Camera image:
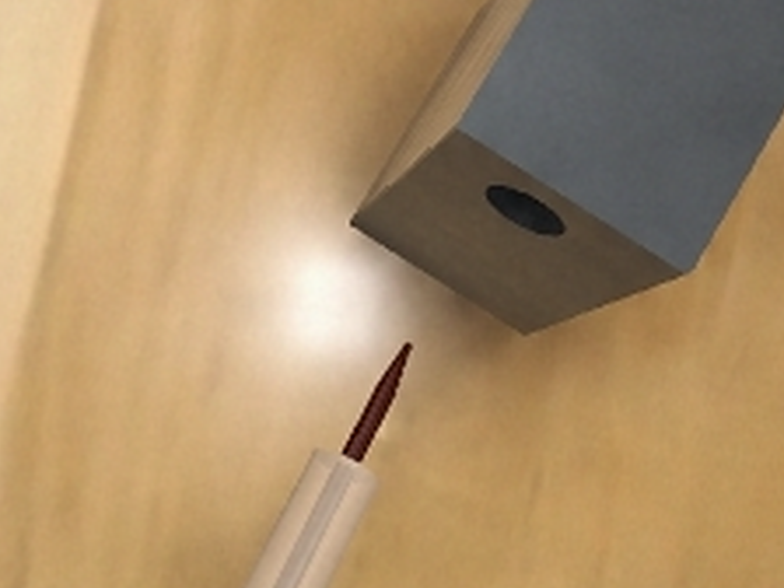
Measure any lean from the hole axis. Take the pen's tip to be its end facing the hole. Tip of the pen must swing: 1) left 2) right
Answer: 2

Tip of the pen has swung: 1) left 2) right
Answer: 1

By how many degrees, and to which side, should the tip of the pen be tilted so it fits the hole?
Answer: 3.6° to the right

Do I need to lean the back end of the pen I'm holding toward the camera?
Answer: No.

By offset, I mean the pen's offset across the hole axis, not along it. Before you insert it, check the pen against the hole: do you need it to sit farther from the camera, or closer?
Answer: Closer

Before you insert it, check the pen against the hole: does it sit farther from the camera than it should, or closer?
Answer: Farther

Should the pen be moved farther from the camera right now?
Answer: No

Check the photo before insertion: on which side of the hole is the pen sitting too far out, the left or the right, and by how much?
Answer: The left, 3.4 mm
